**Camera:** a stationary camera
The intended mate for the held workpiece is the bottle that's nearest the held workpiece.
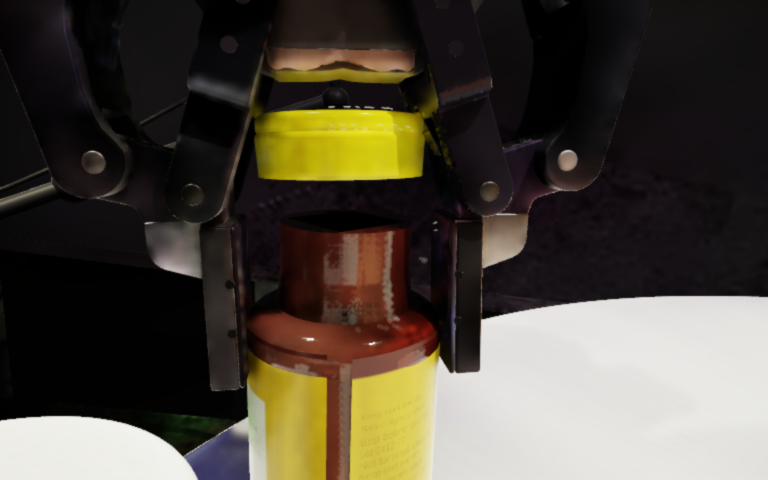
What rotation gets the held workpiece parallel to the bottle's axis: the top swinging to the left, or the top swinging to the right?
Right
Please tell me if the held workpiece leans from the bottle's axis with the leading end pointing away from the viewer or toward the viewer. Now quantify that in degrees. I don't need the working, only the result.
2.4° toward
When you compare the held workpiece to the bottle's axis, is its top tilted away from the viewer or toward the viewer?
Away
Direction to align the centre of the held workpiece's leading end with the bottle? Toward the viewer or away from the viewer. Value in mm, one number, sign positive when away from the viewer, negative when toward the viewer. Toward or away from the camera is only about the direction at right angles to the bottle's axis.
-1.2
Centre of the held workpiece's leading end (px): (341,175)
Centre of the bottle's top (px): (346,220)
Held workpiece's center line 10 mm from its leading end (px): (340,133)
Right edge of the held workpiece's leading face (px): (421,174)
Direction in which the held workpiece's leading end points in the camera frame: [0.01, 0.98, 0.18]
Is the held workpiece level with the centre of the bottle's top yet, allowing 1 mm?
No
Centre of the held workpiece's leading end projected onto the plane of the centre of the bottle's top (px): (340,219)
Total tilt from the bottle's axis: 3.2°
